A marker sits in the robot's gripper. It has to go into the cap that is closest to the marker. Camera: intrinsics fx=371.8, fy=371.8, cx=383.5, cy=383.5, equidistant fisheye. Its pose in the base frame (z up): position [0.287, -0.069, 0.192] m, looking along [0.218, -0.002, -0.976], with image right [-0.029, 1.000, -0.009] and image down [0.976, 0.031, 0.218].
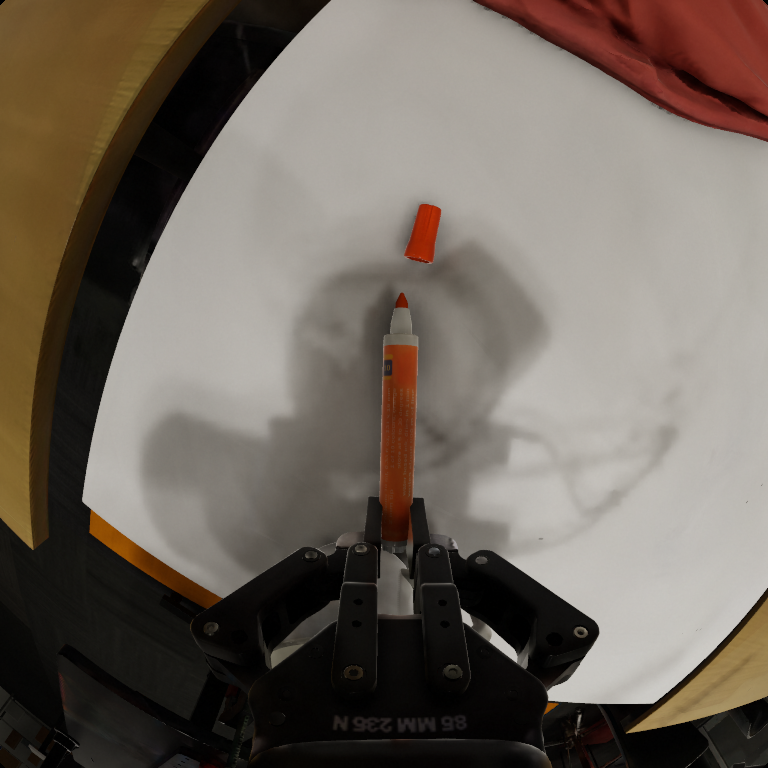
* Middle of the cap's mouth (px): (418, 259)
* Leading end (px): (402, 292)
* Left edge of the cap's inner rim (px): (407, 257)
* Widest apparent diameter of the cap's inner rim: 23 px
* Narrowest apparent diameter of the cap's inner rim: 3 px
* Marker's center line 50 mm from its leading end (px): (399, 396)
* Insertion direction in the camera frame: [0.23, -0.95, -0.22]
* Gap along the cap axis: 18 mm
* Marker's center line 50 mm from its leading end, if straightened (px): (378, 390)
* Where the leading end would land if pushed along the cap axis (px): (410, 257)
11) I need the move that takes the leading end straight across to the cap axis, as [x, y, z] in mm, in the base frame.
[0.8, 4.0, -2.2]
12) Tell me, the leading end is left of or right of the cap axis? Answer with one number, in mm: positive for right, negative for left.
-4
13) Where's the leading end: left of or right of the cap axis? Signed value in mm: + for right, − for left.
-4
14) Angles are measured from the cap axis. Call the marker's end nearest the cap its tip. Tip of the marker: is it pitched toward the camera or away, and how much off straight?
Away, 15°
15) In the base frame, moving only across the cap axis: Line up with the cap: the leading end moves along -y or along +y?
+y
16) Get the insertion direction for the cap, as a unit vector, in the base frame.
[-0.98, 0.20, 0.00]
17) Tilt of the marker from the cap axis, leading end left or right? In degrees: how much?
Left, 12°
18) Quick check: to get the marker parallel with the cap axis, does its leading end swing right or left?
Right
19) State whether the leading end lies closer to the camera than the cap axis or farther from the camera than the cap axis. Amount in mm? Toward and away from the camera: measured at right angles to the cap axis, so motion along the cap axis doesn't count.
Can't tell exactly from this view: somewhere between 9 mm closer and 8 mm farther. A closer look or another angle would help.
